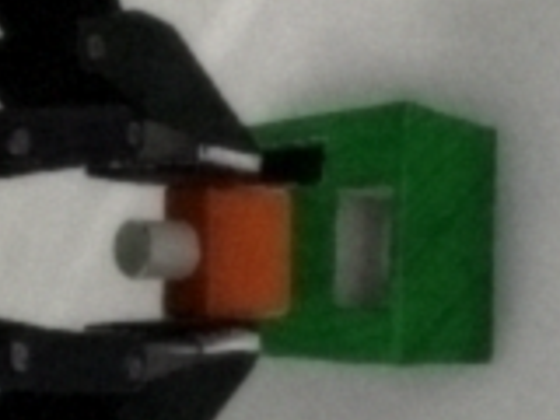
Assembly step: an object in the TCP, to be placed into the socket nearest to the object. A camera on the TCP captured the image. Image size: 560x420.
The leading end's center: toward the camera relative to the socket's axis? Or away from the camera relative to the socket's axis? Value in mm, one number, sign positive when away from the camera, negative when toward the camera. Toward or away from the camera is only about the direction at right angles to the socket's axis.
0

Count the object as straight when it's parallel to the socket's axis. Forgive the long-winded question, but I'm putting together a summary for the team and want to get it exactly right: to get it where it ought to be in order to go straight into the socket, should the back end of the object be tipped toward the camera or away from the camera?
Away

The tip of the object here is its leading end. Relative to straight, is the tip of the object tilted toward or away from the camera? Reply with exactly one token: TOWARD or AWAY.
AWAY

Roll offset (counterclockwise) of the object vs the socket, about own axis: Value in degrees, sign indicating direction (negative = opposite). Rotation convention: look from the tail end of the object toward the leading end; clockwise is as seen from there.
-1

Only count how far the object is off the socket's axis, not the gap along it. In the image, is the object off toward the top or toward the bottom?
Bottom

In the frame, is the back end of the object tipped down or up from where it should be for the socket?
down

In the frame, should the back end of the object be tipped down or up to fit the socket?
up

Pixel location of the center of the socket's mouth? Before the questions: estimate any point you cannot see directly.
[359, 247]

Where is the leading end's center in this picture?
[269, 252]

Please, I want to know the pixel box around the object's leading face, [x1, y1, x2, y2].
[245, 192, 295, 312]

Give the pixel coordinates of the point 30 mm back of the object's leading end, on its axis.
[156, 249]

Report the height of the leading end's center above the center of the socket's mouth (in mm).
26 mm
